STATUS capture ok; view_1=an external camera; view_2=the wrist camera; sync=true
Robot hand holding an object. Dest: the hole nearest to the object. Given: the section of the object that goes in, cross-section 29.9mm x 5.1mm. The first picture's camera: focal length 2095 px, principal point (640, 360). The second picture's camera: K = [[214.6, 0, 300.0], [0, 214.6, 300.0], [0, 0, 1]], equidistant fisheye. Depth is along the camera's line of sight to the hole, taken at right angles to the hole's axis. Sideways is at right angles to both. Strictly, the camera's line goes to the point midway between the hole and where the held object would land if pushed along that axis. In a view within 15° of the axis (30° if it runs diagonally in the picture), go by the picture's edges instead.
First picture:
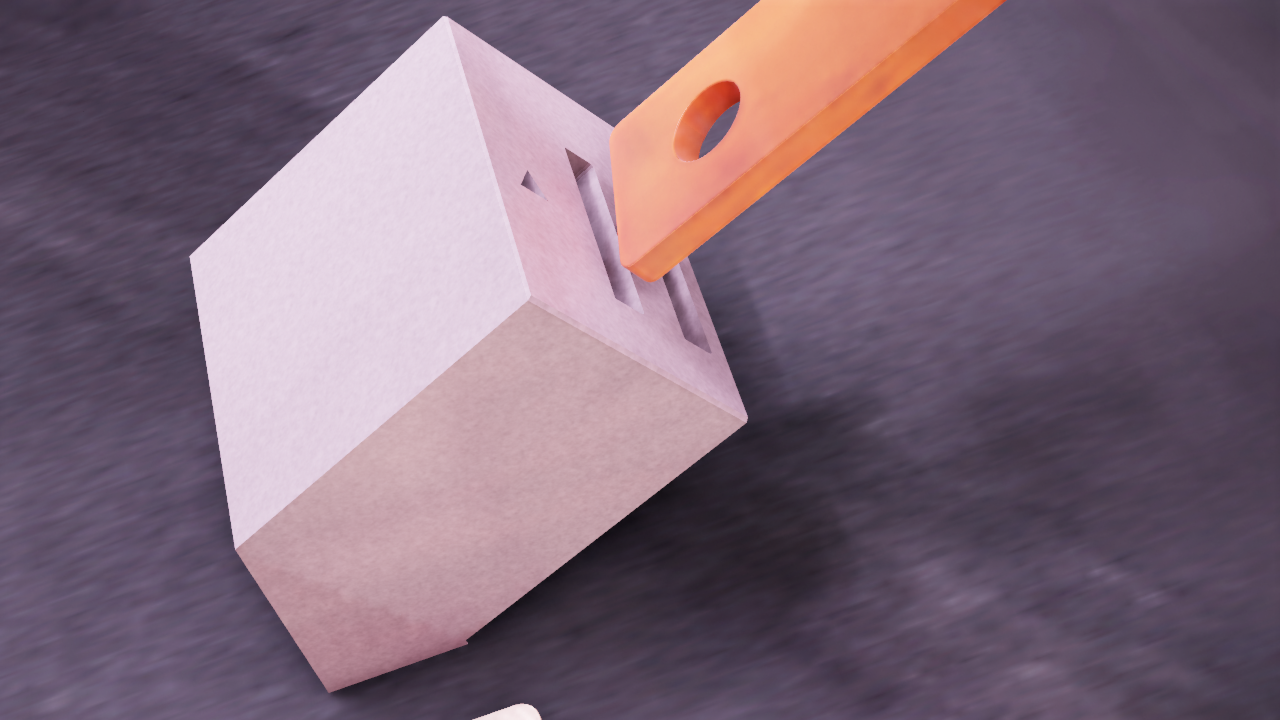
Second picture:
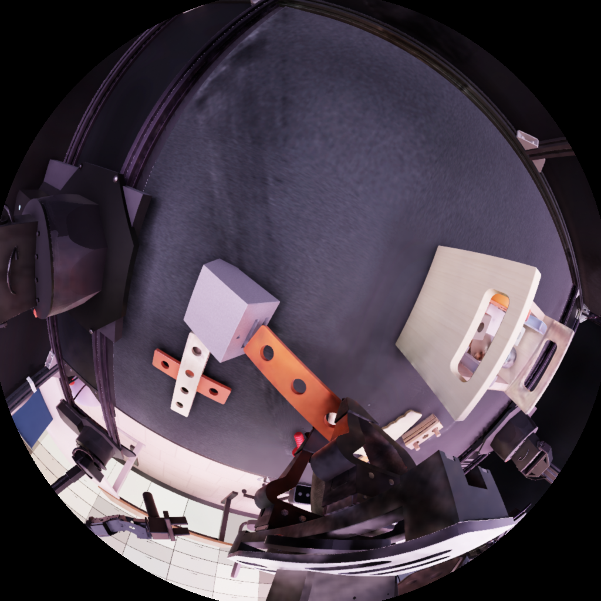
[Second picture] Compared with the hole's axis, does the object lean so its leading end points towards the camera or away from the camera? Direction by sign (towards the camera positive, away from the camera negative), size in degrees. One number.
-0.3
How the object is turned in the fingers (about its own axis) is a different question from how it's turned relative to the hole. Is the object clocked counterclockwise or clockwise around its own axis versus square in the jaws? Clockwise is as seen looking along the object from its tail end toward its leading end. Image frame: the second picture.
clockwise
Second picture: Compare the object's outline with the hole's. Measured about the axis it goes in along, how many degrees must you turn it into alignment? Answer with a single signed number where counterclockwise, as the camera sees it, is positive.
+9.0 degrees
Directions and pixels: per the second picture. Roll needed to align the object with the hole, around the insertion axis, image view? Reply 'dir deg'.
ccw 9.0
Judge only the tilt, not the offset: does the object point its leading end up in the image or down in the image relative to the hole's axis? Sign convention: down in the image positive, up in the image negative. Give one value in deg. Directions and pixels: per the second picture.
-6.0
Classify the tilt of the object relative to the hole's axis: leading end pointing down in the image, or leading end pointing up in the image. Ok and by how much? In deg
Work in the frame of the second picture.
up, 6.0 degrees
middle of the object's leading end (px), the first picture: (626, 209)
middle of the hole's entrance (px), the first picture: (603, 229)
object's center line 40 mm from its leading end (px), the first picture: (836, 34)
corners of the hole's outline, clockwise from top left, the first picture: (564, 147), (593, 165), (645, 315), (615, 298)
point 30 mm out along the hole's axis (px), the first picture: (760, 95)
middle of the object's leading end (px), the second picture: (253, 337)
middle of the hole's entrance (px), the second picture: (250, 334)
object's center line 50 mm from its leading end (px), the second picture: (295, 382)
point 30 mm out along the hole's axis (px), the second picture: (276, 357)
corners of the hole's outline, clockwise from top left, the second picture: (255, 319), (260, 318), (245, 346), (240, 348)
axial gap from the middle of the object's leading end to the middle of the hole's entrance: 4.4 mm
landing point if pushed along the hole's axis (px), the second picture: (250, 333)
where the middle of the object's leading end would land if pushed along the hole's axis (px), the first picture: (603, 228)
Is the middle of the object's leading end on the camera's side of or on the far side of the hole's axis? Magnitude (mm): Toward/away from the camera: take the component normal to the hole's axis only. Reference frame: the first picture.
far side, 0.2 mm
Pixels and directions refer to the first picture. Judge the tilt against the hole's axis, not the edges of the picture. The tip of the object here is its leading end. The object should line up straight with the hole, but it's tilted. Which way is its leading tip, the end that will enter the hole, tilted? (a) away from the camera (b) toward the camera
a
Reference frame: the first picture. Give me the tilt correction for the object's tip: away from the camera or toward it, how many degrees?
Toward the camera, 6.0°
